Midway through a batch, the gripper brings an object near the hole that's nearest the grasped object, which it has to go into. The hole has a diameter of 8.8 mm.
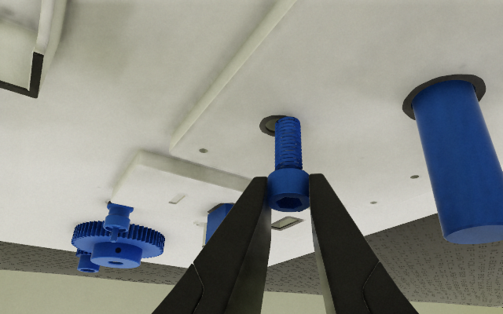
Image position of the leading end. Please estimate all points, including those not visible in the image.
(287, 124)
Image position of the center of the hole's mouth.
(278, 126)
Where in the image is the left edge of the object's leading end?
(274, 124)
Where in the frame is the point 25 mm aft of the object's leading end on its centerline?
(289, 193)
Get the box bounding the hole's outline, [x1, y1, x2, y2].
[265, 118, 291, 133]
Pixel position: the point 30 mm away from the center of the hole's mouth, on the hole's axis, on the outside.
(279, 212)
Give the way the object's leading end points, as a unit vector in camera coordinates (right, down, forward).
[0.04, -0.84, 0.54]
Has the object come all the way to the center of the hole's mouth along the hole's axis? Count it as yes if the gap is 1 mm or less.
Yes
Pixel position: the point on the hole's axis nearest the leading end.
(278, 128)
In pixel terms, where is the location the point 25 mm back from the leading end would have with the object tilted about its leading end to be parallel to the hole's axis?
(289, 195)
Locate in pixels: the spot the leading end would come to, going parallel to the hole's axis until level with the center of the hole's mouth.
(287, 122)
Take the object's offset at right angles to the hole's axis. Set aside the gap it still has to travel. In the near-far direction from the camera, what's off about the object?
It's too near the camera.
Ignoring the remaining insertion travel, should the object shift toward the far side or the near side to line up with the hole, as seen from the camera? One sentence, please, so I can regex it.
It should shift toward the far side.
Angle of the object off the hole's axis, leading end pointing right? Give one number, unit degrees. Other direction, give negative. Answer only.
0
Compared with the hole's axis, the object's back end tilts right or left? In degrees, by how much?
0°
